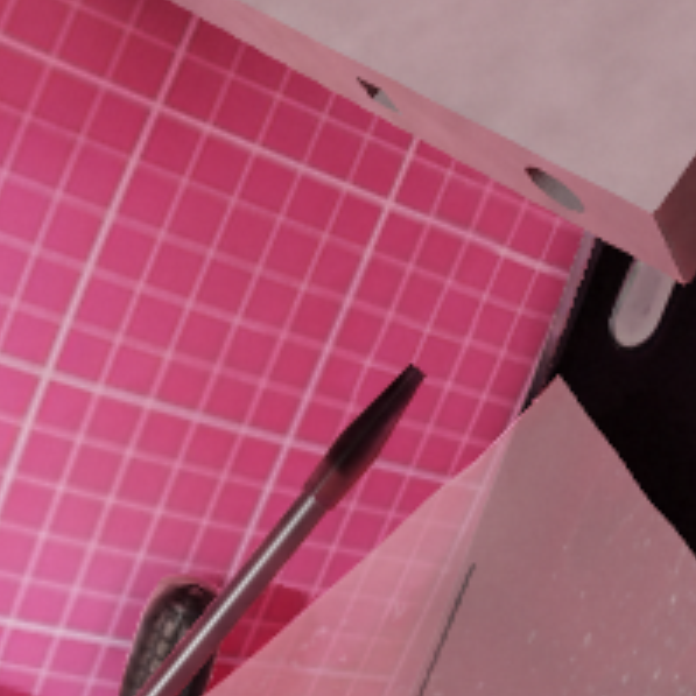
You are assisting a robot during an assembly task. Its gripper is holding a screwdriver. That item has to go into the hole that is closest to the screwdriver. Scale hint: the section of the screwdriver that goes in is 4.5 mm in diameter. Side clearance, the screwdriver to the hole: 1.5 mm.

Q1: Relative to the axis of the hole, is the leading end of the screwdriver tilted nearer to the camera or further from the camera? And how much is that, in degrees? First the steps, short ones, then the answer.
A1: Leading end at [418, 369]
30 mm back along its center line: [237, 599]
If it were straight, that would be at [234, 597]
The difference has a component of 0.5 px further from the camera
At about 2.03 px/mm, that's 0.5 / 2.03 = 0.2 mm
Its tail end leans asin(0.2 / 30) = 0° that way
Answer: 0°
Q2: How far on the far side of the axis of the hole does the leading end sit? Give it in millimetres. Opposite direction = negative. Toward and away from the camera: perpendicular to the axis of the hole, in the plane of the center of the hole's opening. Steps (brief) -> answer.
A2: Leading end at [418, 369], hole at [555, 189]
Gap along the axis ≈ 22.7 mm
Pushed straight in, it lands at [551, 195]
Its miss has a component of 6.7 px further from the camera
Scale that way ≈ 2.42 px/mm
Offset = 6.7 / 2.42 = 2.8 mm
Answer: 2.8
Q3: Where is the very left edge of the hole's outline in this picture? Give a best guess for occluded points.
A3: [525, 167]
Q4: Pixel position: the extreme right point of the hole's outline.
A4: [584, 211]
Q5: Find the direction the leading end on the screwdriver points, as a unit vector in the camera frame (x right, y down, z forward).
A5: [0.60, -0.76, 0.23]
